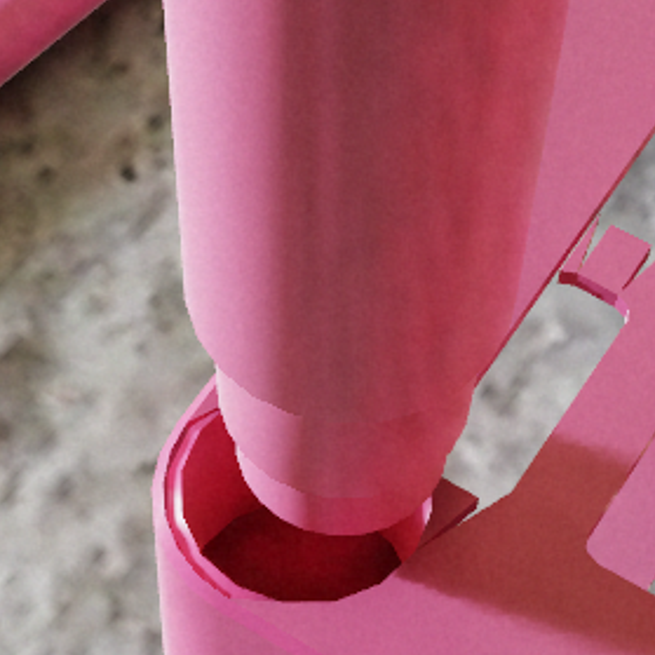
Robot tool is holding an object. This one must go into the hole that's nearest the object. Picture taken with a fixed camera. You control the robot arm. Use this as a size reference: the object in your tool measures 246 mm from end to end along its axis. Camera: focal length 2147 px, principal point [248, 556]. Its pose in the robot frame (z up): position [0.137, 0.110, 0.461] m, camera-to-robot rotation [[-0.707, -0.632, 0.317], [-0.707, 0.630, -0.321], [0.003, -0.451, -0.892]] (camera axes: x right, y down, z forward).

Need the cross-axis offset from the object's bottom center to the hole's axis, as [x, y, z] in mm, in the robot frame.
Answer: [-0.1, 4.4, 0.0]
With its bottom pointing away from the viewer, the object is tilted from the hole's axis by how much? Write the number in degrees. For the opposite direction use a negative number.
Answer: 1
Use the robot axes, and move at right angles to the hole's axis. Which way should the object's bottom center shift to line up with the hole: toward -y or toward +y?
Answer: +y
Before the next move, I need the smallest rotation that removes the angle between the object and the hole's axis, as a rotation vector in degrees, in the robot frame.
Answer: [1, 0, 0]
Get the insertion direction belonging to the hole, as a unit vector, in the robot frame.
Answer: [0.00, 0.00, -1.00]
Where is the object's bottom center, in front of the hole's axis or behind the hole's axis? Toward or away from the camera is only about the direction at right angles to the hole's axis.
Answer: Behind
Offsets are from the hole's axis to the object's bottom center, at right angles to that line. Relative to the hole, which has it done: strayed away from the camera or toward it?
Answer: away
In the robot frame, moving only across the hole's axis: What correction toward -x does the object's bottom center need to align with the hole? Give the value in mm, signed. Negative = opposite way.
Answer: 0.1
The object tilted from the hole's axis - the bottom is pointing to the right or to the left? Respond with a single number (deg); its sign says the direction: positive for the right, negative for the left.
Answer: 1
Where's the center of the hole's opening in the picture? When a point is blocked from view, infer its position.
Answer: [305, 491]
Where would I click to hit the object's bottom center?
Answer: [342, 441]
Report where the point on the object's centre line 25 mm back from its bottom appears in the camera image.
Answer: [350, 275]
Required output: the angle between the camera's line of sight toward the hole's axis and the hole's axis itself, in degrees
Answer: 29°
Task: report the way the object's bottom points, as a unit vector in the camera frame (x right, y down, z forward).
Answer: [0.01, 0.44, 0.90]
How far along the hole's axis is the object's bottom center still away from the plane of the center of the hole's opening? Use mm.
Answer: 3.0 mm
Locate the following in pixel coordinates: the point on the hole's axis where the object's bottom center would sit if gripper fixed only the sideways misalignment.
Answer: [306, 473]
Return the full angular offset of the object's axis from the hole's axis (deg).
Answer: 1°
